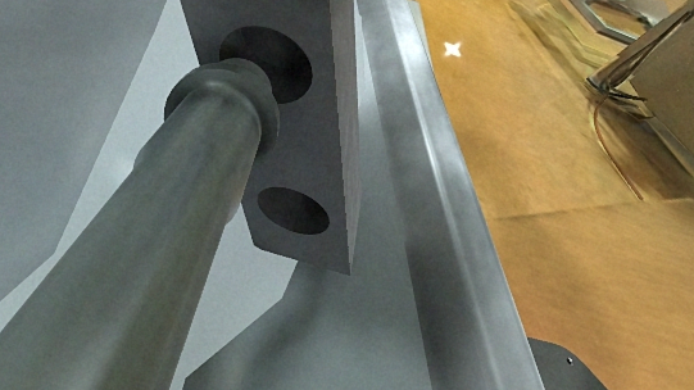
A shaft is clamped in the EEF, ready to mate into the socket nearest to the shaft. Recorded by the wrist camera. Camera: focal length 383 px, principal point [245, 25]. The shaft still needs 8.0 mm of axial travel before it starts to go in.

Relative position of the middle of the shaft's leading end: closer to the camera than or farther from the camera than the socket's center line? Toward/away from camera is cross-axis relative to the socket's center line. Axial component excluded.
farther

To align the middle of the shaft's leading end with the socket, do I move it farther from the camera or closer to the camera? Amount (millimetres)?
6.0 mm closer

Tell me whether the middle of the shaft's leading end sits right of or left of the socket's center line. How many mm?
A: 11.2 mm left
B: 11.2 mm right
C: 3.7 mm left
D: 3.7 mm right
C

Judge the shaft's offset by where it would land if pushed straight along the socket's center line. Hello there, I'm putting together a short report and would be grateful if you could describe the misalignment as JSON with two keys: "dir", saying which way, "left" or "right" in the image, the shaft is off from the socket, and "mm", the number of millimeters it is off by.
{"dir": "left", "mm": 3.7}

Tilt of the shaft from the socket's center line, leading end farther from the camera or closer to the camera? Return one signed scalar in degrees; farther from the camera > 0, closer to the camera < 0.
23

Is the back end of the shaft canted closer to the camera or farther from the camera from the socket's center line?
closer

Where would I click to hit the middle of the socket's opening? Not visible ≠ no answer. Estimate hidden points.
[264, 67]

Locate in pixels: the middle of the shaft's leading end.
[238, 89]

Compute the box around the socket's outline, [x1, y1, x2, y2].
[219, 25, 312, 104]

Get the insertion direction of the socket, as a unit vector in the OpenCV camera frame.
[0.36, -0.53, 0.77]

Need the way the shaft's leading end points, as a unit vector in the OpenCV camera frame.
[0.20, -0.23, 0.95]

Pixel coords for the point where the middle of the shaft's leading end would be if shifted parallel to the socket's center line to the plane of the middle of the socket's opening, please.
[247, 73]

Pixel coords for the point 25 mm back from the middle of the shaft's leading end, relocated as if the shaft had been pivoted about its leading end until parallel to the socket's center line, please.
[203, 153]

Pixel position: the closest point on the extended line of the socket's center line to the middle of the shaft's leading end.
[255, 83]
